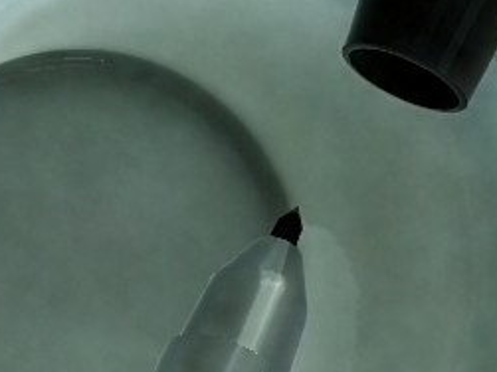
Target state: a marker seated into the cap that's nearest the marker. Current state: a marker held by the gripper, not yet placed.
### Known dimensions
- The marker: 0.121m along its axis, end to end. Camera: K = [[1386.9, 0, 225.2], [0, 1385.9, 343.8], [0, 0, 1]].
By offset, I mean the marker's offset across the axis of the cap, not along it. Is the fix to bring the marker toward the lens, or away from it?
Toward the lens, 3.5 mm.

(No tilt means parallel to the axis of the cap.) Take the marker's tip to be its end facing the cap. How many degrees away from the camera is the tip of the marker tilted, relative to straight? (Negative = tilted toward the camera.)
22°

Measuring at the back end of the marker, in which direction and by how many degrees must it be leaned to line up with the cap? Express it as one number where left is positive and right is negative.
+3°

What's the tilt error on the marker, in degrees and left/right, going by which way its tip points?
3° left

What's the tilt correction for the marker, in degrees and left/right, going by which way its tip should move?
3° right

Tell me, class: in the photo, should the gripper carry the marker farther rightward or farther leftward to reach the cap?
It should carry it farther rightward.

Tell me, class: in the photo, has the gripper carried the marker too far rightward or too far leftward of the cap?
It has carried it too far leftward.
